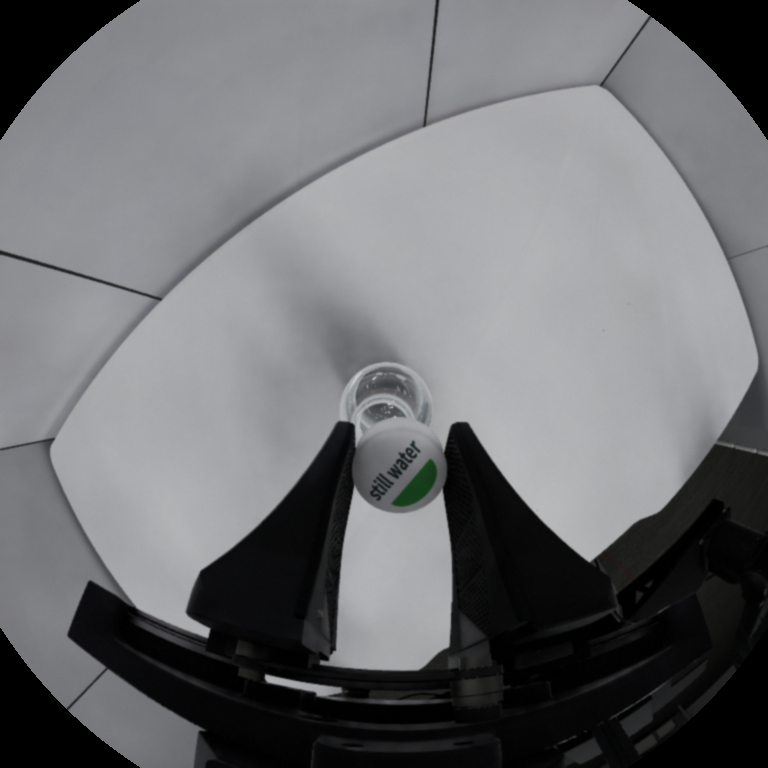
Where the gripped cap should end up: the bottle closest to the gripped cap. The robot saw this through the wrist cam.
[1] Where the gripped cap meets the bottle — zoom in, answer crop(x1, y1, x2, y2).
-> crop(300, 340, 480, 520)
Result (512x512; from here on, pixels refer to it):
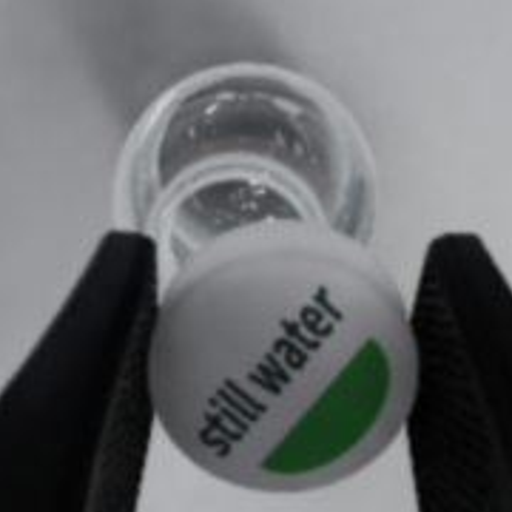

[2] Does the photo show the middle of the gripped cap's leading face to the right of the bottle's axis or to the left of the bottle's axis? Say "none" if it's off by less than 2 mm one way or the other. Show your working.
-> Leading end at [282, 340], bottle at [235, 258]
Gap along the axis ≈ 14.1 mm
Pushed straight on, it lands at [280, 313]
Its miss has a component of 45.4 px to the right
Scale that way ≈ 7.21 px/mm
Offset = 45.4 / 7.21 = 6.3 mm
Answer: Right

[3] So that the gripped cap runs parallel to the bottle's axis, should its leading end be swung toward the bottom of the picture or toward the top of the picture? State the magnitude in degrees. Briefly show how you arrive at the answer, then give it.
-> Leading end at [282, 340]
10 mm back along its center line: [283, 375]
If it were straight, that would be at [284, 363]
The difference has a component of 11.4 px toward the bottom of the picture
At about 8.33 px/mm, that's 11.4 / 8.33 = 1.4 mm
Its back end leans asin(1.4 / 10) = 8° that way, so its leading end points toward the top of the picture
Answer: Down, 8 deg

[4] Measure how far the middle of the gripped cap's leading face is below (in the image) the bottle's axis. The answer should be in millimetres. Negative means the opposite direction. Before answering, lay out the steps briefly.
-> Leading end at [282, 340], bottle at [235, 258]
Gap along the axis ≈ 14.1 mm
Pushed straight on, it lands at [280, 313]
Its miss has a component of 54.4 px toward the bottom of the picture
Scale that way ≈ 7.02 px/mm
Offset = 54.4 / 7.02 = 7.7 mm
Answer: 7.7

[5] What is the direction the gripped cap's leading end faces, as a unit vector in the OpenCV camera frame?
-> [0.04, -0.17, 0.99]

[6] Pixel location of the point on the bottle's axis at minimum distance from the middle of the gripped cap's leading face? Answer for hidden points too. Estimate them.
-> [231, 279]
